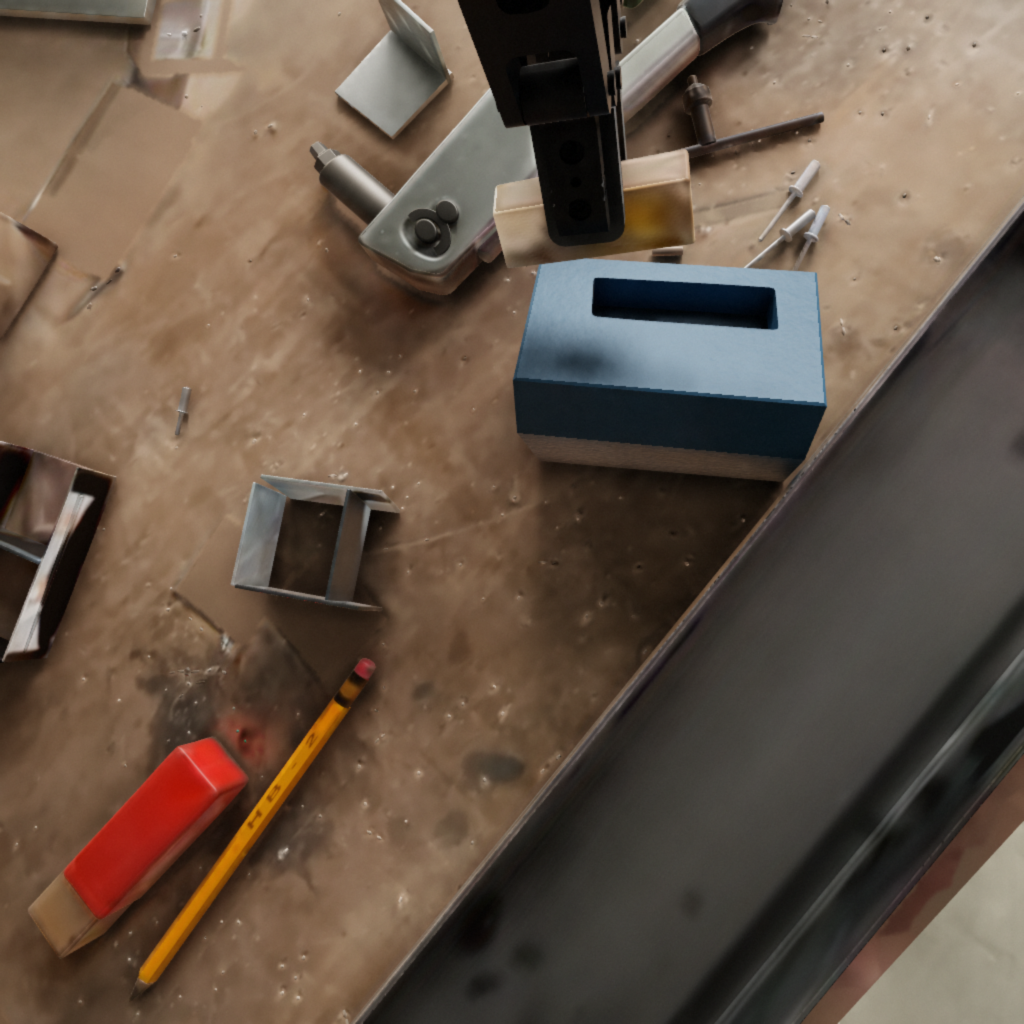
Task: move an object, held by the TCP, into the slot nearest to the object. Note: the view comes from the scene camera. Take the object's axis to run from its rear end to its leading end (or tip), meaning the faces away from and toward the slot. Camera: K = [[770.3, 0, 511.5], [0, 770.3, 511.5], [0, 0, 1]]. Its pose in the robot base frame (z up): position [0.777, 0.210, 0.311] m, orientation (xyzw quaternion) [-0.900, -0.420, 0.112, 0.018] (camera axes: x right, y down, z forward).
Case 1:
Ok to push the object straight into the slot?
Not yet. Swing the object's rear end 11° to the right and 5° nearer to the camera, pivoting on its leading end. Turn it 2° clockwise, as seen from its rear end. Shift the object 29.2 mm to the right and 7.8 mm further from the camera. Then guide it straight in.

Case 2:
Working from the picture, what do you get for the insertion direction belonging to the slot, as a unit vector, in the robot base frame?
[0.28, -0.37, -0.89]

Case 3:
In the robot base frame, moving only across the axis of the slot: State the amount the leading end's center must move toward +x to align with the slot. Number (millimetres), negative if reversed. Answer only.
+16.0

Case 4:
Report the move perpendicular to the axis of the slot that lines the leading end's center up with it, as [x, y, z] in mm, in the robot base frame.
[16.0, 25.1, -5.4]

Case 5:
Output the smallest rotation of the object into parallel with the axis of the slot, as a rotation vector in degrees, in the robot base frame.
[-4, 11, -5]

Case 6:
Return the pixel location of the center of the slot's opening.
(682, 302)

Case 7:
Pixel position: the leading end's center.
(597, 243)

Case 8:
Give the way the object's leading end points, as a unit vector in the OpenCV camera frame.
[0.24, 0.64, 0.73]

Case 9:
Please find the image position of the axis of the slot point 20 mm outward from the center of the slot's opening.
(690, 253)

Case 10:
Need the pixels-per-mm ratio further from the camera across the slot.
2.0

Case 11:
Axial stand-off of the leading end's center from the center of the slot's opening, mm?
27.8 mm

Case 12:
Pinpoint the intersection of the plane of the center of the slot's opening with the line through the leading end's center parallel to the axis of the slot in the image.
(594, 312)
